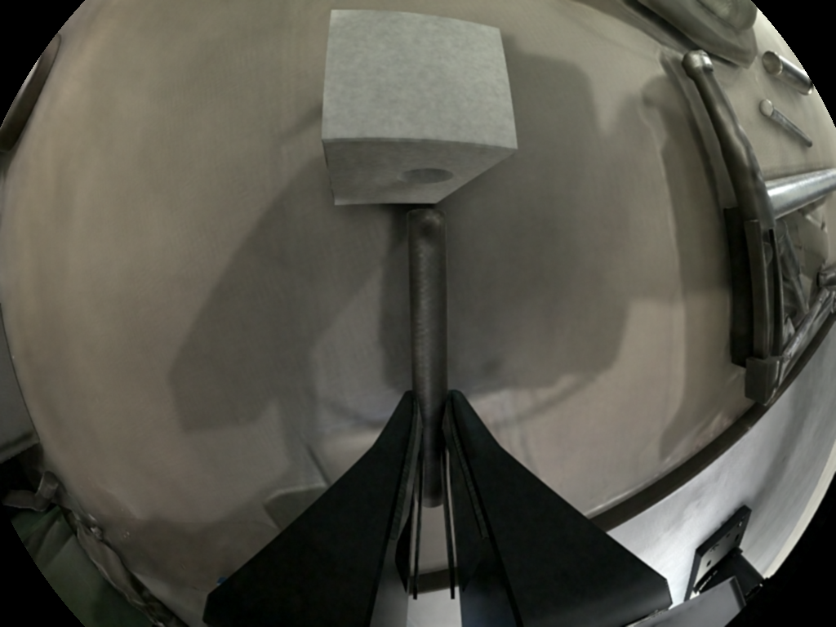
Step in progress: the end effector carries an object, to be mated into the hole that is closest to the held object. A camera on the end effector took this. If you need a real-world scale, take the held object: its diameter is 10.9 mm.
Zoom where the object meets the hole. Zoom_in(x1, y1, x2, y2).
zoom_in(310, 150, 530, 370)
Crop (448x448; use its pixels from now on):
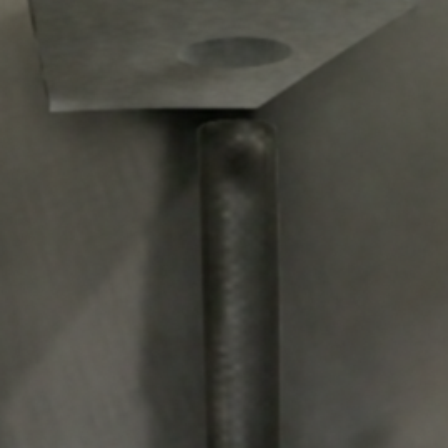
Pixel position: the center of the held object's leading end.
(236, 125)
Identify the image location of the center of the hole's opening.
(234, 53)
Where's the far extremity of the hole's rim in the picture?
(235, 67)
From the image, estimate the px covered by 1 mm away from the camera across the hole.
2.0
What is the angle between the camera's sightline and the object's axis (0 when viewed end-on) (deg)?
80°
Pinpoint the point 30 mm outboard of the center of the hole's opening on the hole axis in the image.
(243, 277)
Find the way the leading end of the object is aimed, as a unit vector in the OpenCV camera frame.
[-0.03, -0.99, -0.15]
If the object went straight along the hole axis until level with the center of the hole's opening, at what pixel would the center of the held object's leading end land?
(234, 62)
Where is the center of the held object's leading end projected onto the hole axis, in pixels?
(237, 119)
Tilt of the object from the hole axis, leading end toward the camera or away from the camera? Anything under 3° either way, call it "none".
none
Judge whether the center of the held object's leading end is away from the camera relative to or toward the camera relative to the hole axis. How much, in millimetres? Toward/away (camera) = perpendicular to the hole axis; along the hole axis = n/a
Away, 4 mm
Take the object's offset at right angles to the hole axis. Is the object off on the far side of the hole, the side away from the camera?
Yes
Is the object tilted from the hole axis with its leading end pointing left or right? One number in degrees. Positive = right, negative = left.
1
